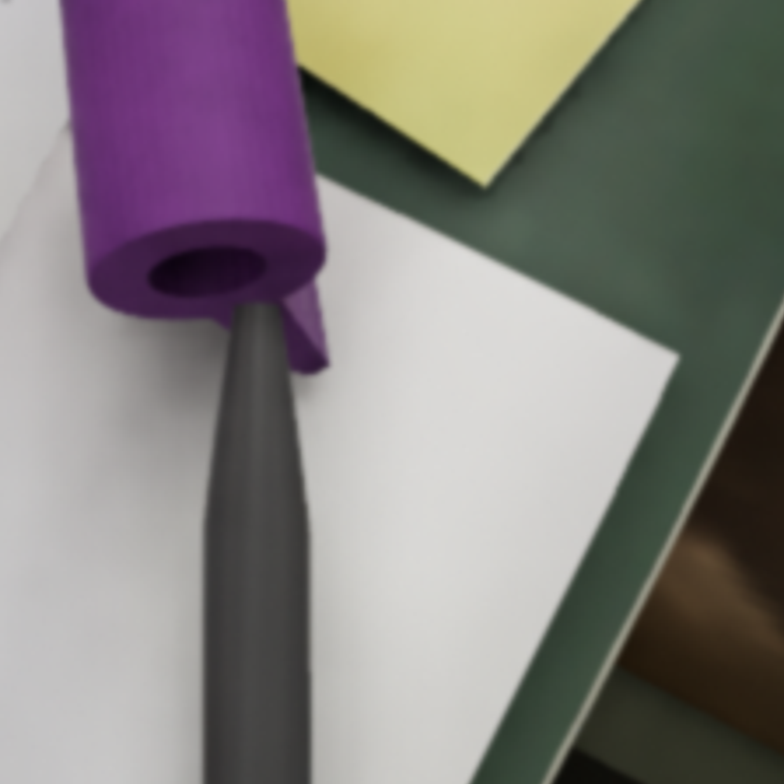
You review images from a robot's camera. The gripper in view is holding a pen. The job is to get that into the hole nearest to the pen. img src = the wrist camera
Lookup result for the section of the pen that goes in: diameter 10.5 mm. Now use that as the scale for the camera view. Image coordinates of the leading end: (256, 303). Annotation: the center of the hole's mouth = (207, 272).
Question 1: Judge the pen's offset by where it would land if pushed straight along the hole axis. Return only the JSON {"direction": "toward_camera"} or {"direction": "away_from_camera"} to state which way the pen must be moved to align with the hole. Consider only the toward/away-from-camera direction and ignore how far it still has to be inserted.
{"direction": "toward_camera"}

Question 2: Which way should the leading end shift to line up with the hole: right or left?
left

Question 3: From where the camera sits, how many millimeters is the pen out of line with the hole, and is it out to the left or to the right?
4 mm, to the right

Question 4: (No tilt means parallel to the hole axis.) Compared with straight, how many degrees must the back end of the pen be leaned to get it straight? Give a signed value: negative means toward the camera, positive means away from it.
-12°

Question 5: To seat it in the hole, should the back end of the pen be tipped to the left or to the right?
right

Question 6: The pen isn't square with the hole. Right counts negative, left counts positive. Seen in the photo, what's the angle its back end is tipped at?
8°

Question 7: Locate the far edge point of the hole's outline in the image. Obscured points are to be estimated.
(211, 296)

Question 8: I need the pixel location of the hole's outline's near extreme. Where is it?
(203, 247)

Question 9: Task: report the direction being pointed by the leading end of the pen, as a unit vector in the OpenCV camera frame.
[0.00, -1.00, 0.08]

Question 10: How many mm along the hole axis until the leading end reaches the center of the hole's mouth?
3 mm

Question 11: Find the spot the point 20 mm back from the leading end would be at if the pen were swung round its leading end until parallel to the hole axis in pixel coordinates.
(285, 497)

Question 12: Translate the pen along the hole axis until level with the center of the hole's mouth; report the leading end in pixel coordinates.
(252, 275)
